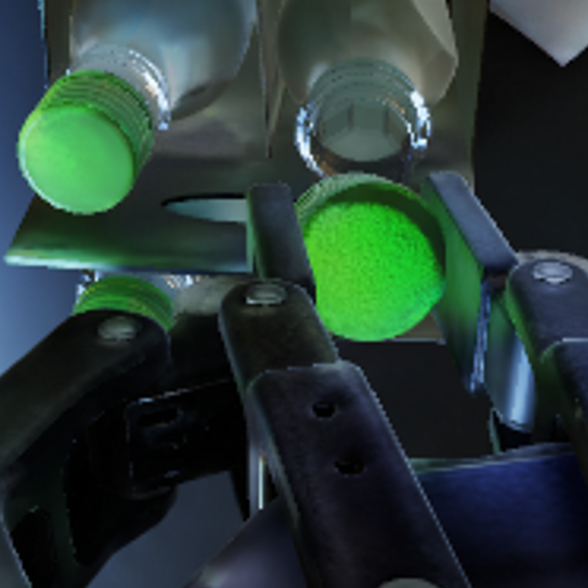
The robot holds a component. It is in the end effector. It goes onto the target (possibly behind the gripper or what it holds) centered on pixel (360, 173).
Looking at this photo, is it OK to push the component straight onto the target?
Not yet. Swing the component's back end 11 degrees left and 24 degrees farther from the camera, pivoting on its leading end. Then slide it straight on.
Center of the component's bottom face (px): (354, 247)
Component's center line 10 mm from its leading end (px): (364, 256)
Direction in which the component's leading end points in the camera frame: [-0.05, 0.03, 1.00]
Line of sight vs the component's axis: 13 degrees
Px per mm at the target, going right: 5.1
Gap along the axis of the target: 26.9 mm
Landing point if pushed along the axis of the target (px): (358, 175)
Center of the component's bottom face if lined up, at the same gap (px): (355, 245)
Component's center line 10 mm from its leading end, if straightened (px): (351, 279)
